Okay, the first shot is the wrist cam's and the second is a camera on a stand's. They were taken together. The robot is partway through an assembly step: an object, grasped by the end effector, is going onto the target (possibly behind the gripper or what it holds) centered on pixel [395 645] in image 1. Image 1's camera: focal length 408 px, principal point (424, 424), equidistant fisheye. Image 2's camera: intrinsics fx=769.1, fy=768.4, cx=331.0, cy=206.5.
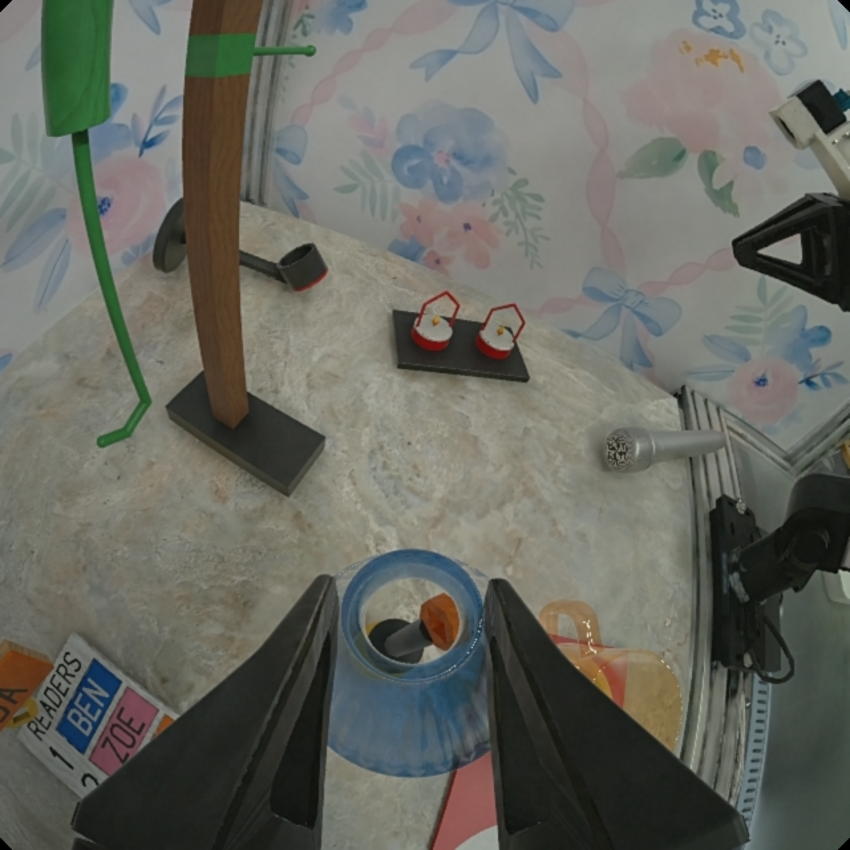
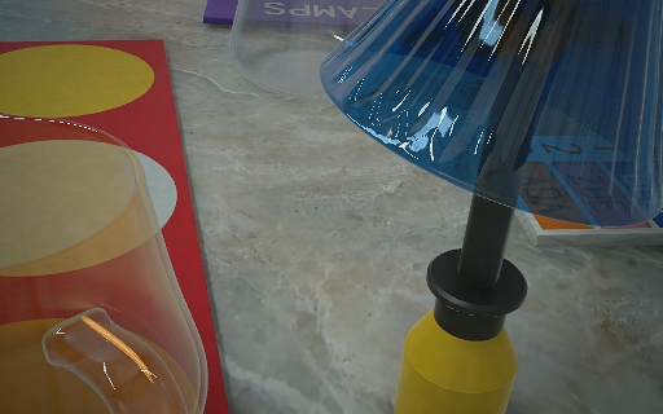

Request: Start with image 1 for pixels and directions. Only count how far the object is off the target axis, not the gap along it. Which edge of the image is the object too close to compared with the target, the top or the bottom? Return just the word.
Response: bottom

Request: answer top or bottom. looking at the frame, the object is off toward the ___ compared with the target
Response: bottom

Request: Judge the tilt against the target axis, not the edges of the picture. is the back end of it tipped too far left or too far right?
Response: left

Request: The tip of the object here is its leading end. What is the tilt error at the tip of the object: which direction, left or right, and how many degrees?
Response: Right, 14°

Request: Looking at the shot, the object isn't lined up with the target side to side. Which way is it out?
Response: Left

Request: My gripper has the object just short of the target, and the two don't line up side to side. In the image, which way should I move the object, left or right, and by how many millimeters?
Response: Right, 3 mm

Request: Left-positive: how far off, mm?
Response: 3 mm

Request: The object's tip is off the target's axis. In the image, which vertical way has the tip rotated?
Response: Down

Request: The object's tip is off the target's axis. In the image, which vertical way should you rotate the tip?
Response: Up
